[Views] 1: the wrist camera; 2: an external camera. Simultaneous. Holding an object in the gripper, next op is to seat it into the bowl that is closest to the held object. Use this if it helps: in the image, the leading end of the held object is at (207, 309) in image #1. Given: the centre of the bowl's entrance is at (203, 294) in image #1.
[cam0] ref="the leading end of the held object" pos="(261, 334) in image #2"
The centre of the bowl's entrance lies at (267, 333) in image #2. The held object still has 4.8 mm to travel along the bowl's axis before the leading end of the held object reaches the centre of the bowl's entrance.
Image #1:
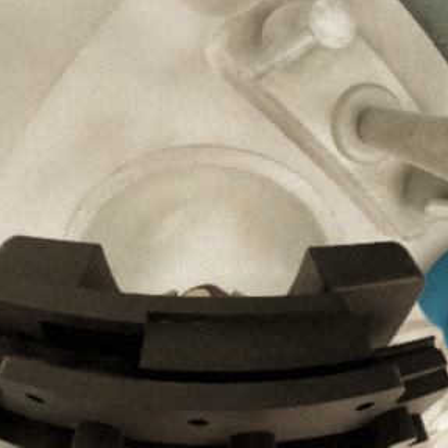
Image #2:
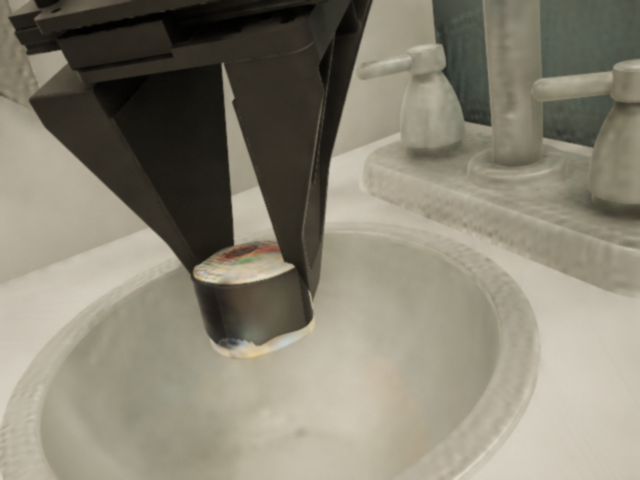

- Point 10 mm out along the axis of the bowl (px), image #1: (204, 305)
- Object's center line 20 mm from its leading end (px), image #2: (249, 272)
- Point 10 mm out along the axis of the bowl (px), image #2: (260, 307)
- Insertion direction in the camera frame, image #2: [0.17, 0.88, 0.44]
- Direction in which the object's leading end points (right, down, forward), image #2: [0.14, 0.94, 0.30]
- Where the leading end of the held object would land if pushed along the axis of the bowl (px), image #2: (265, 347)
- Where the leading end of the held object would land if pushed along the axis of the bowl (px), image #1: (207, 304)

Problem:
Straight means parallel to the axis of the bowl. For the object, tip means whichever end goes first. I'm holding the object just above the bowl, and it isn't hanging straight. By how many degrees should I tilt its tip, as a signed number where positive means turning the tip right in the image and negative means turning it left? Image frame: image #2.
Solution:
3°

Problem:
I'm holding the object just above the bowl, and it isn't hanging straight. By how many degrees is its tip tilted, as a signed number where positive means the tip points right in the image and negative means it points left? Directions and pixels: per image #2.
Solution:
-3°

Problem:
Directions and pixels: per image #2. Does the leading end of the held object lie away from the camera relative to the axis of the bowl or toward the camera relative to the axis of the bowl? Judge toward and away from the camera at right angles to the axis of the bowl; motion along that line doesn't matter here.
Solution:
Toward

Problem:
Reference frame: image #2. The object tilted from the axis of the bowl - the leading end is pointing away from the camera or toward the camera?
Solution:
Toward

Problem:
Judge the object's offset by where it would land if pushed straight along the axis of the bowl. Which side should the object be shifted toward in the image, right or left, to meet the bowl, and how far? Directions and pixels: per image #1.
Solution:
Left, 1.7 mm

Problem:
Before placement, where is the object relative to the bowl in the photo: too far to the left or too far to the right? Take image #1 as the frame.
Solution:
It's too far to the right.
